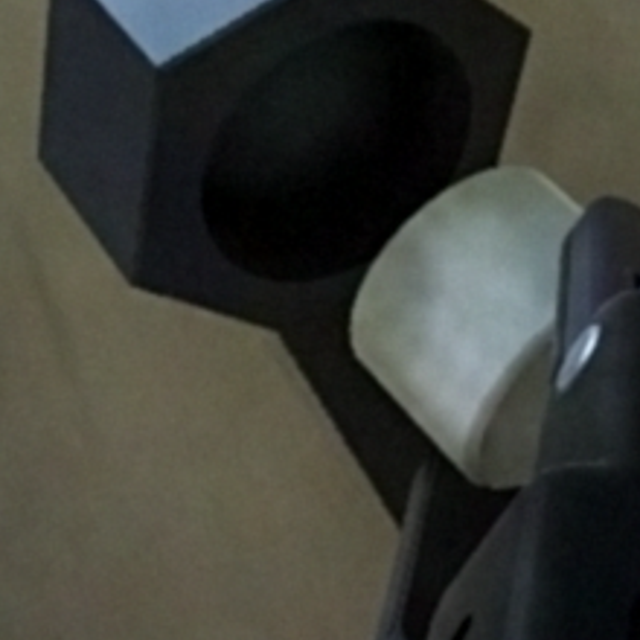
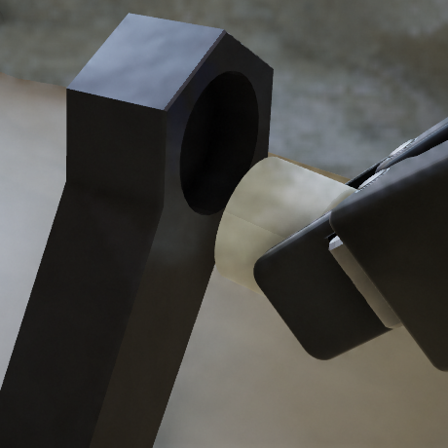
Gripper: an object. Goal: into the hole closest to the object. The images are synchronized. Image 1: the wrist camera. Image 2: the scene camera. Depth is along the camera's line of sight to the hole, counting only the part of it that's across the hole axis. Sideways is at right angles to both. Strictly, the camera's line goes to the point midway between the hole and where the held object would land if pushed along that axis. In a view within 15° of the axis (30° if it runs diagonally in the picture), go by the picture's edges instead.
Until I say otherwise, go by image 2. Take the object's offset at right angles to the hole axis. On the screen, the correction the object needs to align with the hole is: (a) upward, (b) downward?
(a) upward
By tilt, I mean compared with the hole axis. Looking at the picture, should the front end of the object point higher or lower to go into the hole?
lower
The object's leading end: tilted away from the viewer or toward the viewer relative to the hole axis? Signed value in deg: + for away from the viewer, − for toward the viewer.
-2.2
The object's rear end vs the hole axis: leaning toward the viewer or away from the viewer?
away
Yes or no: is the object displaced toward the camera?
No
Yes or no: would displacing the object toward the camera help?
Yes
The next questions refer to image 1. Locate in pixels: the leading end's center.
(458, 272)
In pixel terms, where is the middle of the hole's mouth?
(343, 156)
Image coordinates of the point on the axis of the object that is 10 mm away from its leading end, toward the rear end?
(521, 335)
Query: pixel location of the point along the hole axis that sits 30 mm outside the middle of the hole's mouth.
(518, 338)
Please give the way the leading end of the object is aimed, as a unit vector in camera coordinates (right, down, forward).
[-0.64, -0.59, 0.48]
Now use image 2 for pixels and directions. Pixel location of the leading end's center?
(252, 218)
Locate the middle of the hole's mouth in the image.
(221, 143)
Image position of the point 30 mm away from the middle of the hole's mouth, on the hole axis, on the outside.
(358, 176)
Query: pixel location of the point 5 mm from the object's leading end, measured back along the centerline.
(273, 227)
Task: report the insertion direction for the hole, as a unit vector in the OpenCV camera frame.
[-0.79, -0.22, 0.57]
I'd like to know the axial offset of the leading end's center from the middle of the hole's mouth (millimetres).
9.9
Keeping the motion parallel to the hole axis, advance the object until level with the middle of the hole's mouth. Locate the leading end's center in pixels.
(209, 206)
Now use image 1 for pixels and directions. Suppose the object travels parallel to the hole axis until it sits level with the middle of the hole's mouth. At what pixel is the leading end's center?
(406, 218)
